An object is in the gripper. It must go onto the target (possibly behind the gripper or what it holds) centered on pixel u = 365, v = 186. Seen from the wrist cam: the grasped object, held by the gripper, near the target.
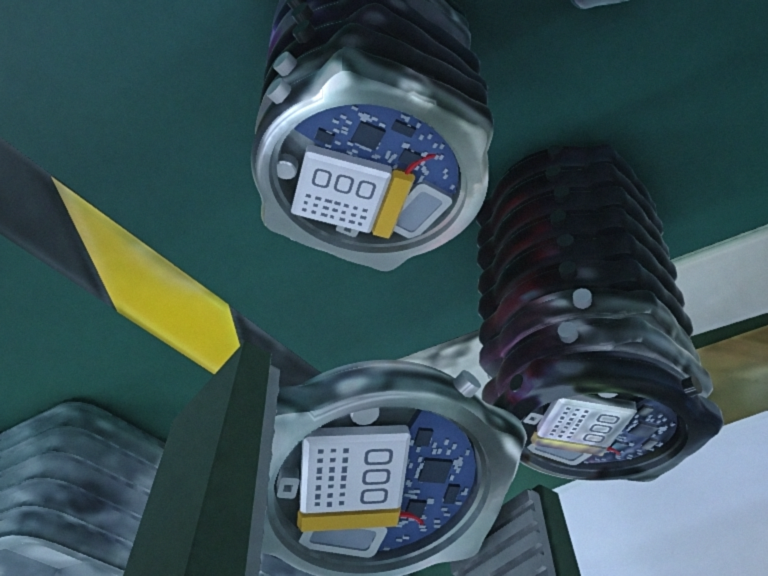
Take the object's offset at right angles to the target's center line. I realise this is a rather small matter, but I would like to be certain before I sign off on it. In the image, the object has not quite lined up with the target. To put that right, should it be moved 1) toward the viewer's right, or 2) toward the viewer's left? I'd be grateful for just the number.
2
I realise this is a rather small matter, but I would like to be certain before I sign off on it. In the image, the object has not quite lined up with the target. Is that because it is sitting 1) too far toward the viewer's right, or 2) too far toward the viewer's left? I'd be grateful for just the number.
1
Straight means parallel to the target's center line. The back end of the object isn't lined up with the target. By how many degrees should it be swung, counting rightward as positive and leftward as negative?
-12°
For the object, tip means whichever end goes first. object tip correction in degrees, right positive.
12
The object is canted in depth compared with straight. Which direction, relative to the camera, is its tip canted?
Away from the camera
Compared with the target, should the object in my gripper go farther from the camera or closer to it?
It should go closer to the camera.
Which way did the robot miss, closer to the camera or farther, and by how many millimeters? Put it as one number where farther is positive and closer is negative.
+23.0 mm
